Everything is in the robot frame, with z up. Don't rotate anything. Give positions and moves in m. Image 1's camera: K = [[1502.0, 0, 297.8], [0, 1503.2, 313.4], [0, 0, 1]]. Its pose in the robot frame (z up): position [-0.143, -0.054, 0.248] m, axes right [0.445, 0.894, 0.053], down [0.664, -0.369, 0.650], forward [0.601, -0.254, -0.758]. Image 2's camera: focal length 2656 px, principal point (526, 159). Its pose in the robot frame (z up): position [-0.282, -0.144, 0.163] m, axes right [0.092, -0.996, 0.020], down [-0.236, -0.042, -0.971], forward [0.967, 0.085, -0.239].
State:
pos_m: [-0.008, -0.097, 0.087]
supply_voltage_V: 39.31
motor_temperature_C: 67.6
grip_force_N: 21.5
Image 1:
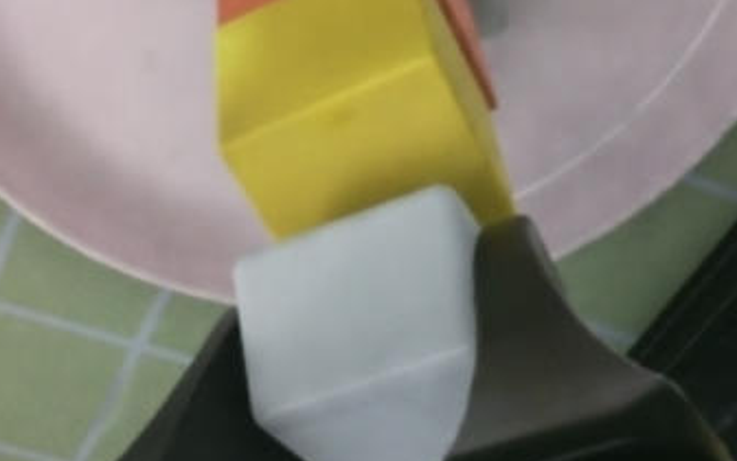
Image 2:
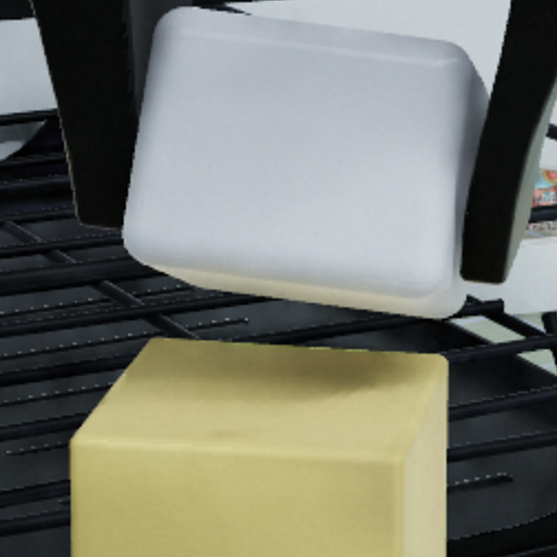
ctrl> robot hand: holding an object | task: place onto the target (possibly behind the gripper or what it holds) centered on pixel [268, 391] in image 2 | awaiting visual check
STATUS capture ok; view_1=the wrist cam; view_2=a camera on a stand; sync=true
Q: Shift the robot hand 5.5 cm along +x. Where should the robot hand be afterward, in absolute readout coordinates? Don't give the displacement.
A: [0.047, -0.097, 0.087]
